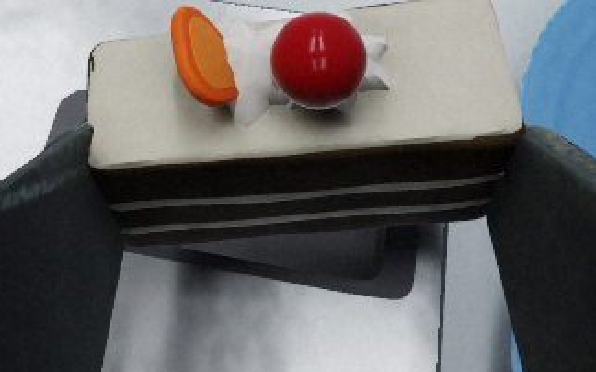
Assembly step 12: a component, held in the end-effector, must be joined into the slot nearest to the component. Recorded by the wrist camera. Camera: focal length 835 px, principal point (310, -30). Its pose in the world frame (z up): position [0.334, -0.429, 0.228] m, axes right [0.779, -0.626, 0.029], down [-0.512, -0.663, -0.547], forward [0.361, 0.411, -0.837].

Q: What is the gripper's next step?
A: Tilt the component's rear end 3 degrees toward the viewer, pivoting on its lower end. Twist it 14 degrees clockwise, as seen from its rear end. Move the component 14.3 mm to the left and 6.5 mm away from the viewer. Then push it straight in.

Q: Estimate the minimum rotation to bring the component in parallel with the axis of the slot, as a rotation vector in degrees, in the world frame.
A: [3, -1, 0]

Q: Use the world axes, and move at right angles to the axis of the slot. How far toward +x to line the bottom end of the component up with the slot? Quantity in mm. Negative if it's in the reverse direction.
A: -8.3

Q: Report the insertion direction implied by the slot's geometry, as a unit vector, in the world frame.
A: [0.00, 0.00, -1.00]
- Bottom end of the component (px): (300, 169)
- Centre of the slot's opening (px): (228, 185)
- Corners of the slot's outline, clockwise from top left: (91, 95), (395, 139), (382, 283), (49, 231)
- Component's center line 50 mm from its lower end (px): (300, 26)
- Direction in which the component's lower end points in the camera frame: [-0.01, 0.59, 0.81]
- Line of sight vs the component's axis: 22 degrees
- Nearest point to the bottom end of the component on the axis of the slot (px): (221, 142)
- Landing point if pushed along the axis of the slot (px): (298, 210)
